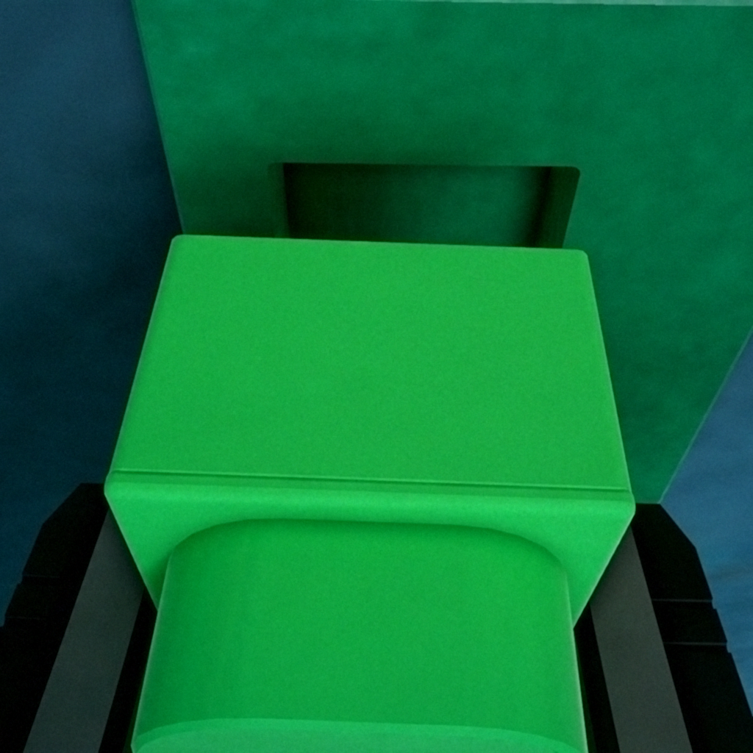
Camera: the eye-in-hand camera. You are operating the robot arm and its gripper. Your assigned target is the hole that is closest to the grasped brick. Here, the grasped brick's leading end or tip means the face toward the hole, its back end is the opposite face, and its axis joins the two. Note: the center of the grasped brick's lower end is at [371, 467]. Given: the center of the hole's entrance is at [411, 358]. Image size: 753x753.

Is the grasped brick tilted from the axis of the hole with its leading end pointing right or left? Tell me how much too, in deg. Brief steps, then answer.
Leading end at [371, 467]
20 mm back along its center line: [364, 653]
If it were straight, that would be at [369, 653]
The difference has a component of 4.7 px left
At about 10.99 px/mm, that's 4.7 / 10.99 = 0.4 mm
Its back end leans asin(0.4 / 20) = 1° that way, so its leading end points right
Answer: right, 1 degree

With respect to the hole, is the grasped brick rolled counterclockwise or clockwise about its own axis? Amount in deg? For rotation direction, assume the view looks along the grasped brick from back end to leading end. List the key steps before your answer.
Across its leading end, its midline runs from [221, 461] to [522, 472]
Matched to the hole, that would run from [221, 462] to [523, 471]
So it's rolled about 1° clockwise
Answer: clockwise, 1 degree

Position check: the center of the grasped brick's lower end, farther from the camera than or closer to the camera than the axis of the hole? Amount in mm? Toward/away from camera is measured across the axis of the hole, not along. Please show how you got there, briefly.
Leading end at [371, 467], hole at [411, 358]
Gap along the axis ≈ 28.7 mm
Pushed straight in, it lands at [374, 277]
Its miss has a component of 81.7 px closer to the camera
Scale that way ≈ 5.04 px/mm
Offset = 81.7 / 5.04 = 16.2 mm
Answer: closer, 16.2 mm

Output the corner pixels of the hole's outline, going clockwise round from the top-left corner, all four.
[266, 162], [582, 166], [504, 484], [301, 481]

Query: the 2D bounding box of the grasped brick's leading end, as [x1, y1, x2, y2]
[169, 232, 590, 598]

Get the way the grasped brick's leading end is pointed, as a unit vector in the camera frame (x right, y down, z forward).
[0.03, -0.78, 0.63]

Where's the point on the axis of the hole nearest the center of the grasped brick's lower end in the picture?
[415, 539]
